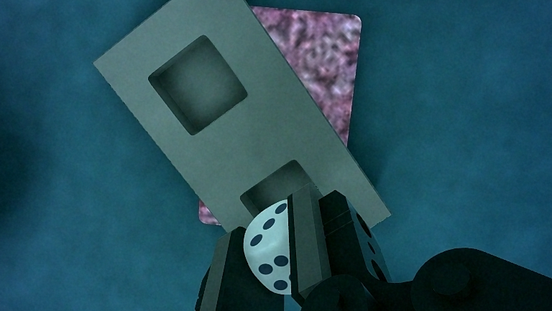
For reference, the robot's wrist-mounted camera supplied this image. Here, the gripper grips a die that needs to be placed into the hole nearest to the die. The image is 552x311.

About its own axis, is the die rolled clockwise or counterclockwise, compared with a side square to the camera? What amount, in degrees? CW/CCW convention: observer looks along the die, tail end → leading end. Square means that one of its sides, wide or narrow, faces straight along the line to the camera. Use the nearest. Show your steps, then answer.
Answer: Across its leading end, its midline runs from (262, 239) to (312, 210)
Square to the camera, that would run from (256, 227) to (317, 223)
So it's rolled about 31° counterclockwise
=> 31 degrees counterclockwise
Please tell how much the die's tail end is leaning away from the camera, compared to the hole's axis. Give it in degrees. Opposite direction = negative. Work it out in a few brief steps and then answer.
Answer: If it were straight, the die would be seen about 23° from end-on
It's seen about 37° from end-on
Its tail end leans 37 - 23 = 14° away from the camera, so its leading end points towards the camera
=> 14
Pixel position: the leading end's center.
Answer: (286, 225)
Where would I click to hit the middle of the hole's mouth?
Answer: (286, 204)
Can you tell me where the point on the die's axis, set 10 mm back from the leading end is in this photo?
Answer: (288, 248)
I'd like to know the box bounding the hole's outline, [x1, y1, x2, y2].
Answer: [237, 157, 335, 249]
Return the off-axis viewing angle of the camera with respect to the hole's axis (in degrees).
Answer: 20
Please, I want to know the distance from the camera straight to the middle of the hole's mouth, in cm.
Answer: 13.3 cm
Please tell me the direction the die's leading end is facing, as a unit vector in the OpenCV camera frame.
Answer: [-0.01, -0.44, 0.90]
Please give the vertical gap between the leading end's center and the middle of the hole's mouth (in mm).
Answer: 18.4
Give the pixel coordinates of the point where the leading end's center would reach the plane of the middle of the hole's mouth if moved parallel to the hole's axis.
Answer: (285, 203)
